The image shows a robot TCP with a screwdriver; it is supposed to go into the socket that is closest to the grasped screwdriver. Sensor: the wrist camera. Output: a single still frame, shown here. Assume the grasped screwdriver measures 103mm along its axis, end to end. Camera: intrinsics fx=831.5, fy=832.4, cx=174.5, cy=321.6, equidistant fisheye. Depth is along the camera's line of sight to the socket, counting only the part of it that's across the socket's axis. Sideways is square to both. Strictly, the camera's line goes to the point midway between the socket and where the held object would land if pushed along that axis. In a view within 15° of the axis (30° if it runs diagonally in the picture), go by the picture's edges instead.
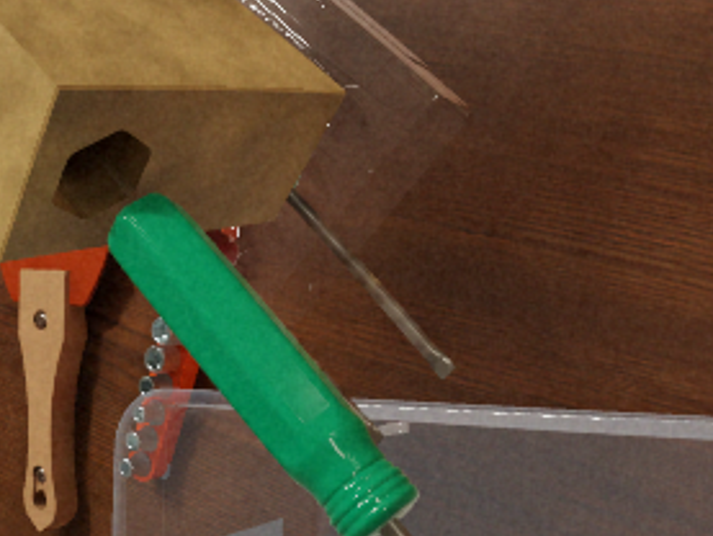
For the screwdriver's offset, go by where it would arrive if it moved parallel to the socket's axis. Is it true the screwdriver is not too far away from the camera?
No
